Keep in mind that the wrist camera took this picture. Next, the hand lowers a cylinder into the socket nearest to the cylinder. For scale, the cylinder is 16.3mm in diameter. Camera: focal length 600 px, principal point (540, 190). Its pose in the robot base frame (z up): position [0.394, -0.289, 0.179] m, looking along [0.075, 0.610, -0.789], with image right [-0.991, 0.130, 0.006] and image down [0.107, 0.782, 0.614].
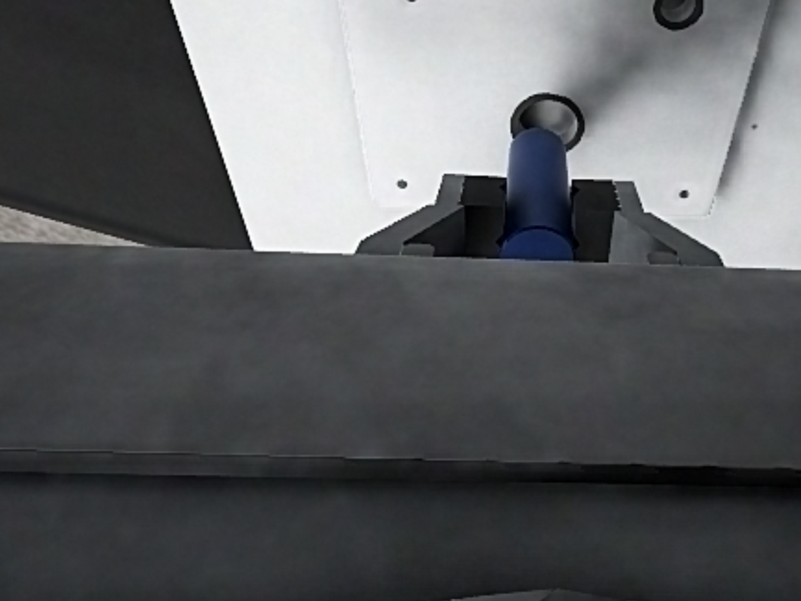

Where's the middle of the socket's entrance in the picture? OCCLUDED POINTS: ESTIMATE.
(547, 126)

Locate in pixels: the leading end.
(537, 152)

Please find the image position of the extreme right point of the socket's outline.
(577, 126)

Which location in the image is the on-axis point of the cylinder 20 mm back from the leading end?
(537, 188)

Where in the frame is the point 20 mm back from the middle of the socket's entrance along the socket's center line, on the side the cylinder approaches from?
(548, 166)

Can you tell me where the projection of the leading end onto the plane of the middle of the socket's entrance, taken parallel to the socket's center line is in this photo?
(537, 135)

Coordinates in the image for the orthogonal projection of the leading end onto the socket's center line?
(548, 144)

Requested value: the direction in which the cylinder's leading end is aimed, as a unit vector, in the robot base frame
[0.02, 0.13, -0.99]

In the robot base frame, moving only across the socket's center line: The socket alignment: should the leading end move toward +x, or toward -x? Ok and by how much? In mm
3 mm -x

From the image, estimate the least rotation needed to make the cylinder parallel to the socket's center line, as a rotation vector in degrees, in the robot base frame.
[-7, 1, 0]

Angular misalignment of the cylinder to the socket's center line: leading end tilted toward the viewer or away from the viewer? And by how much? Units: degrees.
7° away

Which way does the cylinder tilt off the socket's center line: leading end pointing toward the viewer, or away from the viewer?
Away

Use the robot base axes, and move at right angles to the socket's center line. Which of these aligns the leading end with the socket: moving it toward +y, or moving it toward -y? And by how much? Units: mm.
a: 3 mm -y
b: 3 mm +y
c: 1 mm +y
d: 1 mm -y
a

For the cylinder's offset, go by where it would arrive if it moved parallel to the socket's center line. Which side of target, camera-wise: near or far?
Far.

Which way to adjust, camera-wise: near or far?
Near.

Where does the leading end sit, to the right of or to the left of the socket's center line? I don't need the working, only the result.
Left
